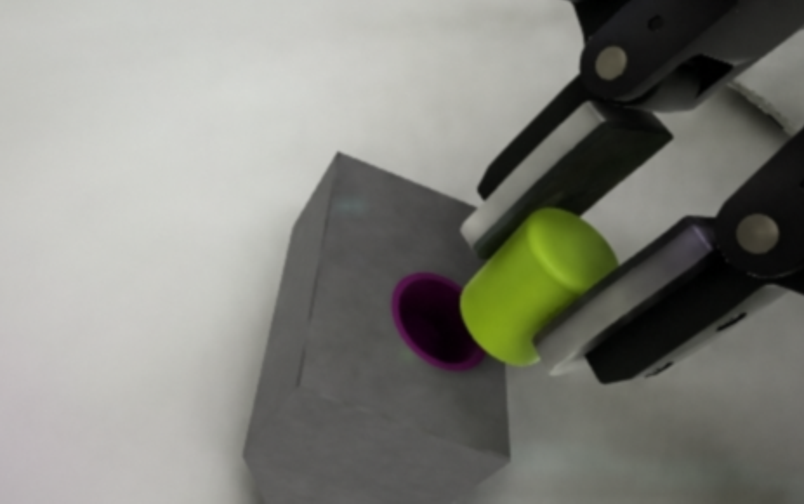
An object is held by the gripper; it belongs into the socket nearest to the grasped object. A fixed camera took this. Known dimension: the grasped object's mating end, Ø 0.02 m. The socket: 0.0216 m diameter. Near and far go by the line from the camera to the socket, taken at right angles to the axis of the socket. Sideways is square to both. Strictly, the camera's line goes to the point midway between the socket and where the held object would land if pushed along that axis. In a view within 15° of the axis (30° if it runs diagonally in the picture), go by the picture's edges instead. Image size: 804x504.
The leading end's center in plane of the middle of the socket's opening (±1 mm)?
No
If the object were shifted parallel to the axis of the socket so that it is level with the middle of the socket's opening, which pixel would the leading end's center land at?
(452, 368)
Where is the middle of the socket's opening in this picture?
(440, 319)
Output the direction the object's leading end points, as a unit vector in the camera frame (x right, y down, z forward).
[-0.39, 0.66, 0.65]
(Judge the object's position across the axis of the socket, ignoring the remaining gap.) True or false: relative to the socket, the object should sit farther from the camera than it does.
True
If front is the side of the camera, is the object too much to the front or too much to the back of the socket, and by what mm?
Too much to the front, 7.7 mm.
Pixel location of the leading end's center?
(502, 321)
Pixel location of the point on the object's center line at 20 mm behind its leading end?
(563, 264)
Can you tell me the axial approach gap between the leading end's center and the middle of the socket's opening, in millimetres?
19.9 mm
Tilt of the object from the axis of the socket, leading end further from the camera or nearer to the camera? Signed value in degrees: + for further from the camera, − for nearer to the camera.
-1
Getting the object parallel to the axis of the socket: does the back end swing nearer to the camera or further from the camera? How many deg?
Nearer, 1°
